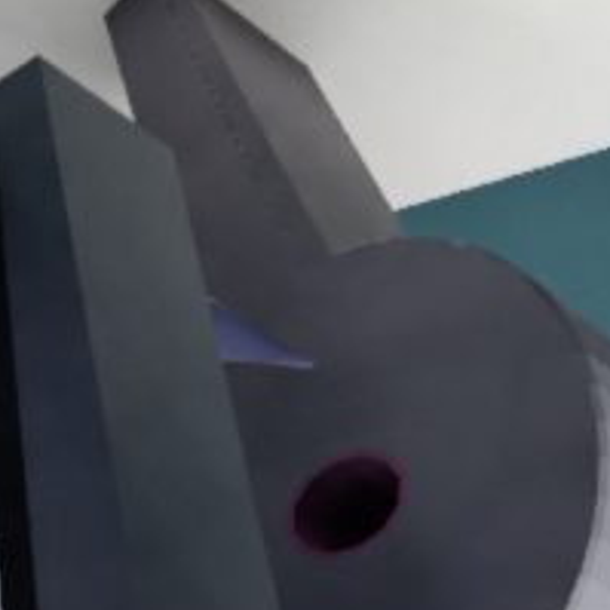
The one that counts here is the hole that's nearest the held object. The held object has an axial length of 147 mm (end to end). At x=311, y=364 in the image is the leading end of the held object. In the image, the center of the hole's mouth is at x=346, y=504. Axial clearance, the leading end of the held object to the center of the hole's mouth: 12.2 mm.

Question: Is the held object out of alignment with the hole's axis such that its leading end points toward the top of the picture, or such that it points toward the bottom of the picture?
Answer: Up
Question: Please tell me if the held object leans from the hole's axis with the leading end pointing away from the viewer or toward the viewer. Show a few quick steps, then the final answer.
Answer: If it were straight, the held object would be seen about 42° from end-on
It's seen about 32° from end-on
Its rear end leans 42 - 32 = 10° toward the viewer, so its leading end points away from the viewer
Answer: Away
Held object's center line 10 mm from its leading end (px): x=242, y=344
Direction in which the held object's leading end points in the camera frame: [0.54, 0.28, 0.79]
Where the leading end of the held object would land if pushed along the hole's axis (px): x=398, y=418
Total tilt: 14 degrees
